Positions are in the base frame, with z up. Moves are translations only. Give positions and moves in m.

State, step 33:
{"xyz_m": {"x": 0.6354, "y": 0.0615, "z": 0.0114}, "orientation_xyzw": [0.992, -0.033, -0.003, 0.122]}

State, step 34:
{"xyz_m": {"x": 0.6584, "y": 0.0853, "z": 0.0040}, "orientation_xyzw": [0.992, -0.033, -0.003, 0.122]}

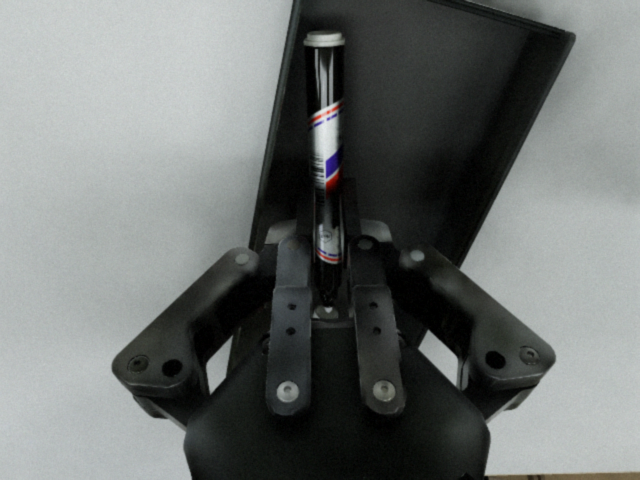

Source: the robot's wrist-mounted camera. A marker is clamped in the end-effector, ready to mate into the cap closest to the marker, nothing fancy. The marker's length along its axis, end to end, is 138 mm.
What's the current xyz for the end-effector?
{"x": 0.6584, "y": 0.0853, "z": 0.0040}
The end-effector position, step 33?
{"x": 0.6354, "y": 0.0615, "z": 0.0114}
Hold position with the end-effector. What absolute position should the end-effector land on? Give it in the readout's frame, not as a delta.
{"x": 0.6584, "y": 0.0853, "z": 0.0040}
